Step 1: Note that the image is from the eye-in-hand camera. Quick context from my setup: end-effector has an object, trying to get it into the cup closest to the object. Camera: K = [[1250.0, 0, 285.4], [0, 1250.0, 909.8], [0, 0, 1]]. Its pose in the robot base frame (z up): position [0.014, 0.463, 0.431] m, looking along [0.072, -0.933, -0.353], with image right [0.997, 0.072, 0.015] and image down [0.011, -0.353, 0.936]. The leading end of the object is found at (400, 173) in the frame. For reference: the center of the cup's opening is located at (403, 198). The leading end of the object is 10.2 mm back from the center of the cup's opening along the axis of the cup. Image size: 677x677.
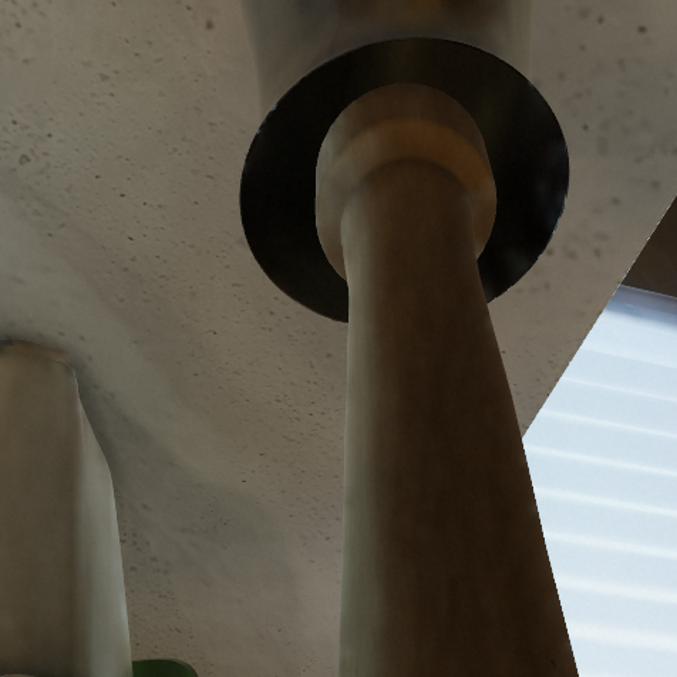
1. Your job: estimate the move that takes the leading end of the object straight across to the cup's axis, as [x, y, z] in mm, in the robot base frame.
[3.7, -14.8, 0.0]
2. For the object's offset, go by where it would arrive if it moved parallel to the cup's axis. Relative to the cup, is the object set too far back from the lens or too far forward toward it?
Too far forward toward the lens, 15.2 mm.
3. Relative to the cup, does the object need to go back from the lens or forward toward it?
Back from the lens, 15.2 mm.
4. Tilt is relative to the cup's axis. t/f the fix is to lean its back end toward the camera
false
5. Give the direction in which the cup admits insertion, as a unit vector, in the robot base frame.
[0.00, 0.00, -1.00]
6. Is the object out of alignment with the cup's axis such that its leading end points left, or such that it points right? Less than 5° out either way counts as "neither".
neither
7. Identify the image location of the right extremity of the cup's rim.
(566, 176)
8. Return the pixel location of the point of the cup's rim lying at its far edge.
(411, 323)
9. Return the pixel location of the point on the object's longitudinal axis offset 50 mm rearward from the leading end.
(412, 290)
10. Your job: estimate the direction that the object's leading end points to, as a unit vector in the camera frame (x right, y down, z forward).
[0.00, -0.82, 0.57]
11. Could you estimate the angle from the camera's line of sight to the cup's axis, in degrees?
40°
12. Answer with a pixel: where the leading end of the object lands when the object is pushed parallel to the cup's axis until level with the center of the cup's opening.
(398, 142)
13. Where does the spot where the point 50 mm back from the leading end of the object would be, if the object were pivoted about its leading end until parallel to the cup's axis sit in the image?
(411, 340)
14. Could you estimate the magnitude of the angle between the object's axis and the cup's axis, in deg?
14°
